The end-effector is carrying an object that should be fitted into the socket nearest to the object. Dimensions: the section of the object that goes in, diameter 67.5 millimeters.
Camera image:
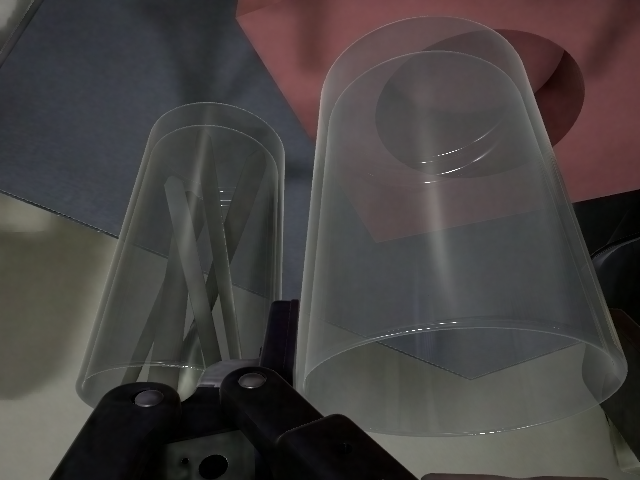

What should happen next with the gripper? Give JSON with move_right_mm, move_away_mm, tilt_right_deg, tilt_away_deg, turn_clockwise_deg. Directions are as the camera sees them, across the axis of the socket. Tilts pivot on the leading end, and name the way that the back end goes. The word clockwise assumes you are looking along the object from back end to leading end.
{"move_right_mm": 17.1, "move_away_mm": 15.6, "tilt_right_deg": -1, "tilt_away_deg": -1, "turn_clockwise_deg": 0}
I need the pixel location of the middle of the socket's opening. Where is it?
[476, 113]
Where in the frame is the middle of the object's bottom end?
[420, 96]
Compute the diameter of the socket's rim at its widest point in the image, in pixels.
213
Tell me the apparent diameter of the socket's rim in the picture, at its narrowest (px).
144
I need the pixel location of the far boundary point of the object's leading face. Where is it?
[431, 159]
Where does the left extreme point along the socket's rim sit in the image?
[376, 130]
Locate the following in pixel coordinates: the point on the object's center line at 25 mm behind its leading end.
[427, 156]
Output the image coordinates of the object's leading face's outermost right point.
[523, 77]
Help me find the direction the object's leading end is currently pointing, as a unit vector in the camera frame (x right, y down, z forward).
[0.01, -0.84, 0.54]
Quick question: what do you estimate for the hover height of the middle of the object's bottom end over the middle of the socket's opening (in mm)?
3.5
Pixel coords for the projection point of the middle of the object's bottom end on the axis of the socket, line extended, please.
[478, 121]
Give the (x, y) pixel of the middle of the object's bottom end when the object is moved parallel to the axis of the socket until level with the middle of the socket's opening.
[420, 88]
